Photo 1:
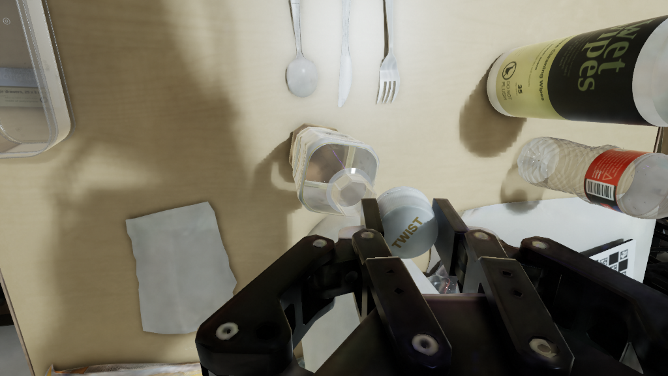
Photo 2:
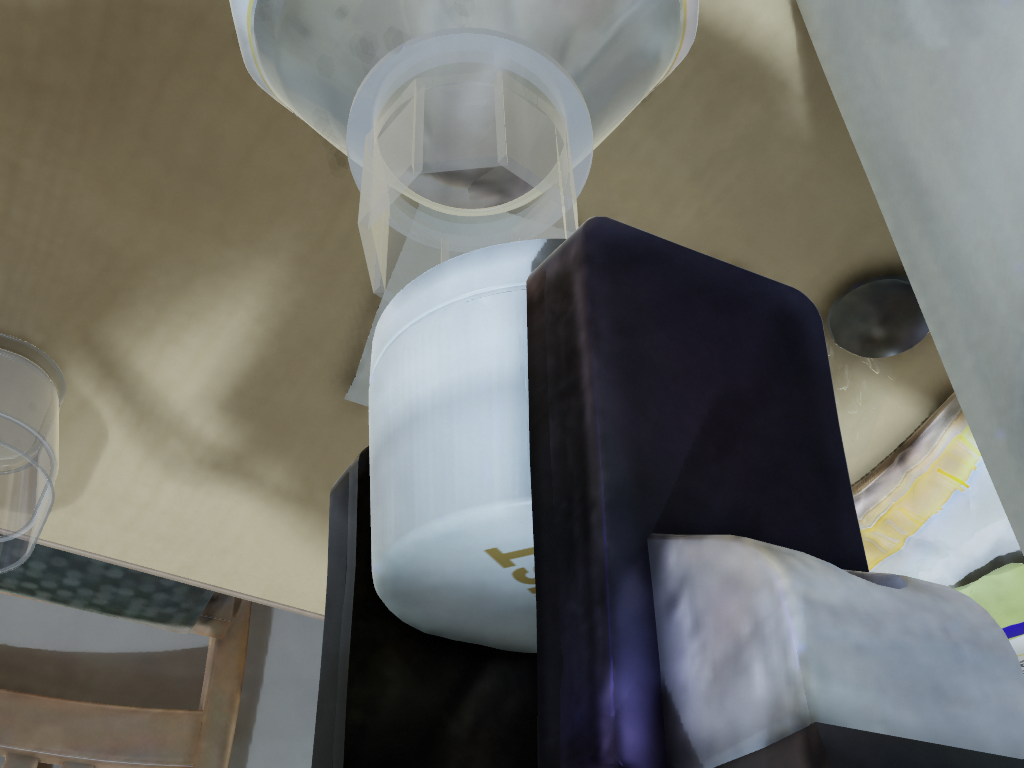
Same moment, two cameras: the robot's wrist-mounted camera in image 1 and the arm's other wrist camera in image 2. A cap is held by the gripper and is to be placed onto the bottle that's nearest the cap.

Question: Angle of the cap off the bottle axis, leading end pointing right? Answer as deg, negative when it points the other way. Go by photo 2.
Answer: 1
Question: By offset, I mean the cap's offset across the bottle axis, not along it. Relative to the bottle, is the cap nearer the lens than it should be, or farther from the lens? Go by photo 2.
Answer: Nearer
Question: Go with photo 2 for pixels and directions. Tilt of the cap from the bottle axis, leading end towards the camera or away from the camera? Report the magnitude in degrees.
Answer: Towards, 13°
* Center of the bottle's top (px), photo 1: (356, 199)
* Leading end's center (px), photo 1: (400, 213)
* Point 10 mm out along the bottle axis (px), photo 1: (360, 204)
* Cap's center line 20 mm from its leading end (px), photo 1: (407, 231)
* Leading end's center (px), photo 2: (548, 357)
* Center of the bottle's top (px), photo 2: (473, 249)
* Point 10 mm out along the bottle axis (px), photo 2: (474, 306)
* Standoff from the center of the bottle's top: 34 mm
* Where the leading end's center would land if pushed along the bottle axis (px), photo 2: (529, 142)
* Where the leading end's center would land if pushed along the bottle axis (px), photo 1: (380, 195)
